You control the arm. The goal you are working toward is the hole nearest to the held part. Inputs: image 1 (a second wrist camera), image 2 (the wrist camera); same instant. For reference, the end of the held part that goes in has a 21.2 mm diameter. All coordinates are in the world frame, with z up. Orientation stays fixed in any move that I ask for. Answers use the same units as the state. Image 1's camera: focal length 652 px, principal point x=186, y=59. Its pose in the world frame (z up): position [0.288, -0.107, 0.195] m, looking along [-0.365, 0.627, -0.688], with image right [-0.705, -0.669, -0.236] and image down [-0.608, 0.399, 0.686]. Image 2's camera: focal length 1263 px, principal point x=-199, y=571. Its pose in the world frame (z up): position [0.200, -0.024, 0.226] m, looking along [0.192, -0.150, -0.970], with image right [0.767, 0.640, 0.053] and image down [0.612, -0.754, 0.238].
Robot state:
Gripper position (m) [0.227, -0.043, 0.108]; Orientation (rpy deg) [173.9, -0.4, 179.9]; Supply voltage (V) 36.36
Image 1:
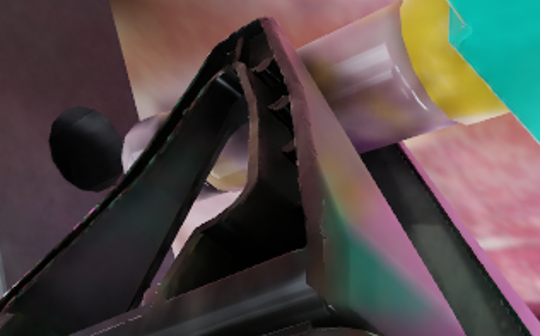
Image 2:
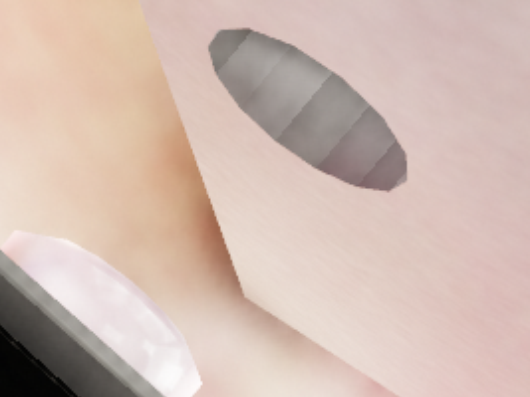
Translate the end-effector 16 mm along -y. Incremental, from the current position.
[0.000, -0.016, 0.000]

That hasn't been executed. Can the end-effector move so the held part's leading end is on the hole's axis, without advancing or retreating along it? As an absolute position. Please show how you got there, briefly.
Now at [0.227, -0.043, 0.108]
Move by [0.006, 0.000, -0.012]
x: 0.227 + 0.006 = 0.233
y: -0.043 + 0.000 = -0.043
z: 0.108 - 0.012 = 0.096
Final answer: [0.233, -0.043, 0.096]
